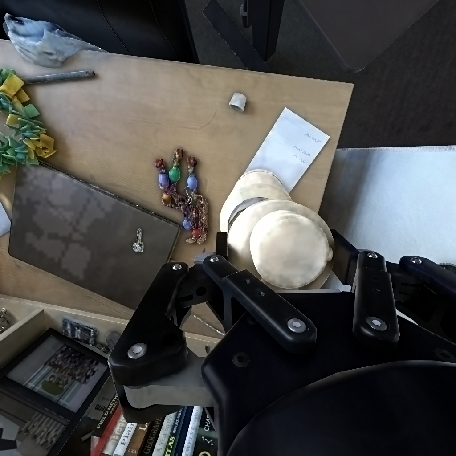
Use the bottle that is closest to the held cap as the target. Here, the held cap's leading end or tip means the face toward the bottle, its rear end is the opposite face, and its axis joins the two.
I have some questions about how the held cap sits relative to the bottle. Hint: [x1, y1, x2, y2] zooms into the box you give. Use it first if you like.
[180, 120, 380, 320]
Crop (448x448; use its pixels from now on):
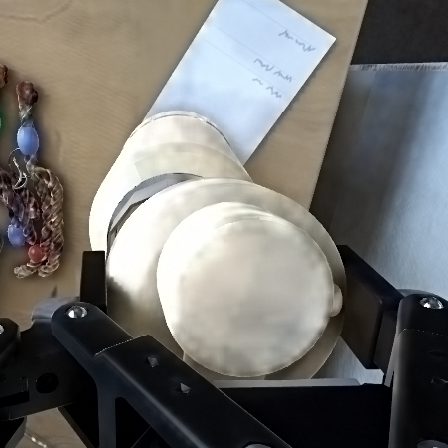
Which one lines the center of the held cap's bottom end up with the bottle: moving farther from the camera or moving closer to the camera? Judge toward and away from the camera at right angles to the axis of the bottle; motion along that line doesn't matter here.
Farther
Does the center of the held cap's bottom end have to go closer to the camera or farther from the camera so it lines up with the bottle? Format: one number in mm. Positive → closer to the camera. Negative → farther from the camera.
-10.9
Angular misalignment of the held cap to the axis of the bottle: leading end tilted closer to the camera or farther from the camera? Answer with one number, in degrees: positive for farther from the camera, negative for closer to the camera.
5.1
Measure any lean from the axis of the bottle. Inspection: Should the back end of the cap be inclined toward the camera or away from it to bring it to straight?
The back end should be inclined 5.1° away from the camera.
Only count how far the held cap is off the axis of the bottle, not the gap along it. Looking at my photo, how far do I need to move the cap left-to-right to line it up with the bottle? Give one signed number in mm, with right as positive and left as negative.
-12.2 mm
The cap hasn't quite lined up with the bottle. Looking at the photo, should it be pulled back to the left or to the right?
It should be pulled back to the left.
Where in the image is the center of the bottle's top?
(175, 260)
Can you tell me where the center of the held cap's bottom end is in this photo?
(210, 282)
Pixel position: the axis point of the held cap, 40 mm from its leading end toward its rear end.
(240, 328)
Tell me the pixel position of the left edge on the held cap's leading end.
(104, 294)
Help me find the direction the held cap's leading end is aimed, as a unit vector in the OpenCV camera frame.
[0.01, -0.22, 0.98]
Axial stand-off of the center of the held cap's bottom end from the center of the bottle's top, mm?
53.3 mm
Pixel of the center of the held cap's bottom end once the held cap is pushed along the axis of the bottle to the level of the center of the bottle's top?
(202, 234)
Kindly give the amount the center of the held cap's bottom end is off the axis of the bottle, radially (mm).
16.4 mm
